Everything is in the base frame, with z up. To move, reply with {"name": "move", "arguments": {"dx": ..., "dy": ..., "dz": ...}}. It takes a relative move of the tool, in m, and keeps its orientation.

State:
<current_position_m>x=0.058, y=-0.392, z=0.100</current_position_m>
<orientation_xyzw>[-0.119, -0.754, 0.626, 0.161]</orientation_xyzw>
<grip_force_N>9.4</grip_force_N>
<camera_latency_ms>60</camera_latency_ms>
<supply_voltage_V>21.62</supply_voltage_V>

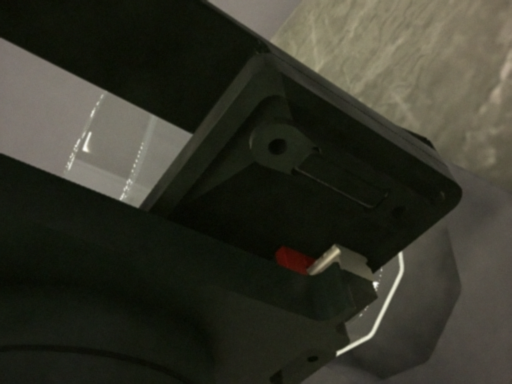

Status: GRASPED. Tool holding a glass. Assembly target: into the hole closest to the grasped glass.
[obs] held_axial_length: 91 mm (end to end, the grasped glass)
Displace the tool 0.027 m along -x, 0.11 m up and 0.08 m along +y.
{"name": "move", "arguments": {"dx": -0.027, "dy": 0.080, "dz": 0.110}}
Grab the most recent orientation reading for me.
[-0.119, -0.754, 0.626, 0.161]
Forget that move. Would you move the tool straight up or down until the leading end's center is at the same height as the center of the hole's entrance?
{"name": "move", "arguments": {"dx": 0.000, "dy": 0.000, "dz": -0.018}}
